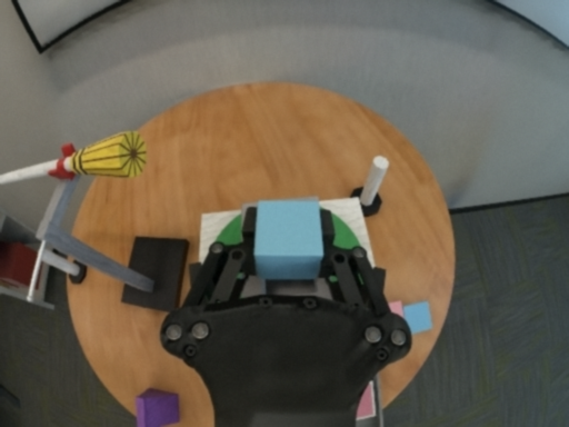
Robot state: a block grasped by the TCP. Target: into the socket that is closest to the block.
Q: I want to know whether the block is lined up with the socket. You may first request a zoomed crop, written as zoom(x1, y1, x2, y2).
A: zoom(230, 170, 380, 320)
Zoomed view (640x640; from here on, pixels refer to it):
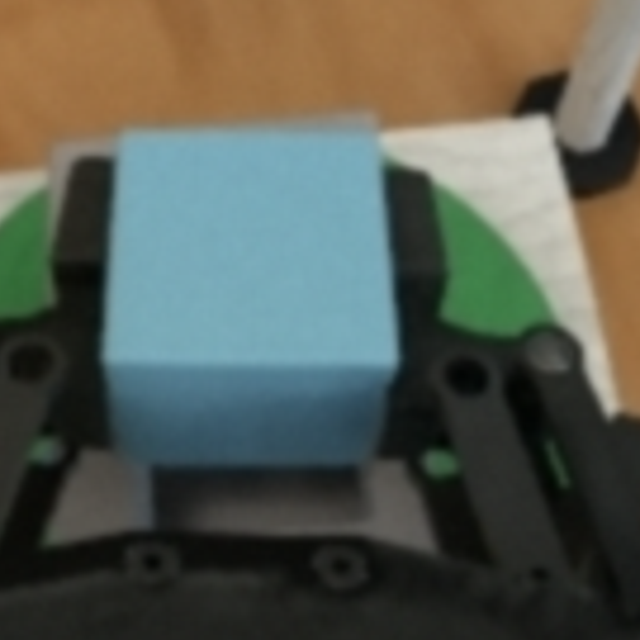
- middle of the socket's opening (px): [245, 419]
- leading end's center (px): [243, 360]
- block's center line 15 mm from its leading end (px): [246, 305]
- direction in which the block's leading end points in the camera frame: [-0.01, 0.58, 0.81]
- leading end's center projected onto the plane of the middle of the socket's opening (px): [245, 374]

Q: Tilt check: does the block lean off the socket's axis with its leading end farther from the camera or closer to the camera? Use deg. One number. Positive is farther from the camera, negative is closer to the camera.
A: -7

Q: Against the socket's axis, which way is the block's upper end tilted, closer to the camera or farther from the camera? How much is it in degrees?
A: 7° farther

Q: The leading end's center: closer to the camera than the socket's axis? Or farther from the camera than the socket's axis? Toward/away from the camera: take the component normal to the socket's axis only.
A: farther

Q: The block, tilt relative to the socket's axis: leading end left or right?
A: left

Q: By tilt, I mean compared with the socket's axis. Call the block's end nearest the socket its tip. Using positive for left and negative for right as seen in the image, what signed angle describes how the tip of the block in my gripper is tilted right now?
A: 6°

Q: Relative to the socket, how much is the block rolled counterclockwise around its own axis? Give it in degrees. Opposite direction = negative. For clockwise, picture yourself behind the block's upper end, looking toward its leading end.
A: -4
